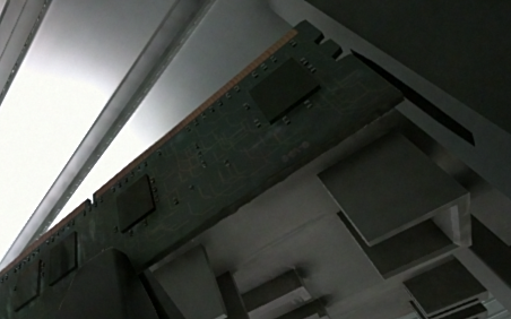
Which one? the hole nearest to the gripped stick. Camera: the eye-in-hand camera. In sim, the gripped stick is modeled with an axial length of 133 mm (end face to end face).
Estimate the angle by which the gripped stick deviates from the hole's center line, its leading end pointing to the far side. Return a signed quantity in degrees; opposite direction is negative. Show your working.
If it were straight, the gripped stick would be seen about 78° from end-on
It's seen about 78° from end-on
Its rear end leans 78 - 78 = 0°
Final answer: 0

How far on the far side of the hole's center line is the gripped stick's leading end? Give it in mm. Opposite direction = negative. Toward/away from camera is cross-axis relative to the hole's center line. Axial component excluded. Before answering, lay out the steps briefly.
Leading end at x=346, y=51, hole at x=401, y=88
Gap along the axis ≈ 3.9 mm
Pushed straight in, it lands at x=369, y=34
Its miss has a component of 6.4 px to the near side
Scale that way ≈ 1.96 px/mm
Offset = 6.4 / 1.96 = 3.3 mm
Final answer: -3.3

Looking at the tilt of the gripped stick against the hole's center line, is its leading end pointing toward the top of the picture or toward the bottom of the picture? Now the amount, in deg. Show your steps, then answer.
Leading end at x=346, y=51
50 mm back along its center line: x=128, y=216
If it were straight, that would be at x=130, y=219
The difference has a component of 3.3 px toward the top of the picture
At about 4.54 px/mm, that's 3.3 / 4.54 = 0.7 mm
Its rear end leans asin(0.7 / 50) = 1° that way, so its leading end points toward the bottom of the picture
Final answer: down, 1°
